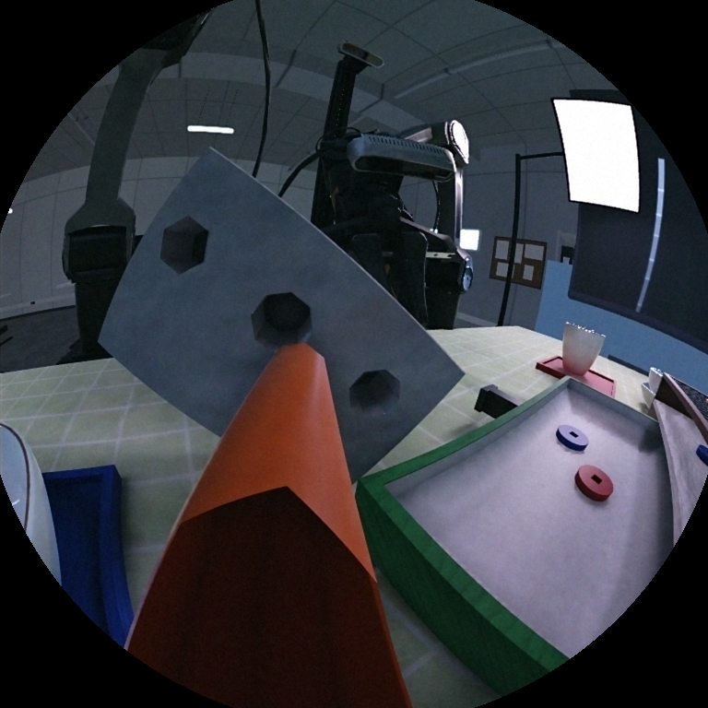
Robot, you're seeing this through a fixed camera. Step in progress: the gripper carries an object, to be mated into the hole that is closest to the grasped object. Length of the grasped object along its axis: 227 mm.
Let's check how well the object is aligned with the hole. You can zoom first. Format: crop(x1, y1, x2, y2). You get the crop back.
crop(130, 200, 510, 580)
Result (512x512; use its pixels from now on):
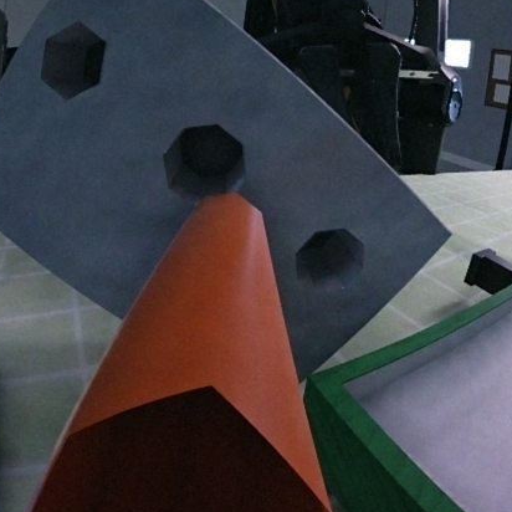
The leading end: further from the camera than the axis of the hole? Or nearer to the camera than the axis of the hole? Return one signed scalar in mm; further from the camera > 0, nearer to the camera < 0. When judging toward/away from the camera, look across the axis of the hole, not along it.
+11
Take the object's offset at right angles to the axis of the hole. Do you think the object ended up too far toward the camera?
No
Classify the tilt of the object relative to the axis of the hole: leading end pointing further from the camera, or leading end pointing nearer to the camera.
further
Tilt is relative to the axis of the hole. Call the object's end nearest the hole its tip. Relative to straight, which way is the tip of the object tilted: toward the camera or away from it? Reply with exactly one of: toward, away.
away
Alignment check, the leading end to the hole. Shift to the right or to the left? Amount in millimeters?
6 mm left
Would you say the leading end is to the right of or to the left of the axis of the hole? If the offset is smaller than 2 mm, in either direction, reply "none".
right
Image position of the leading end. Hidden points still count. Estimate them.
[225, 231]
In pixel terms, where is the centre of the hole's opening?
[204, 166]
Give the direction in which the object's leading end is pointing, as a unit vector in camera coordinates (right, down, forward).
[-0.16, -0.21, 0.97]
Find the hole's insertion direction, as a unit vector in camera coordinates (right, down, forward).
[-0.20, -0.34, 0.92]
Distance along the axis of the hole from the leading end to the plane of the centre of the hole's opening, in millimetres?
Can't tell exactly from nearly end-on: about 3 to 14 mm. A side view would settle it.
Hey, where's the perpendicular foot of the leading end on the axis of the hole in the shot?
[201, 177]
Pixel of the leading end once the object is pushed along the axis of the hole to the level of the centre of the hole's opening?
[225, 215]
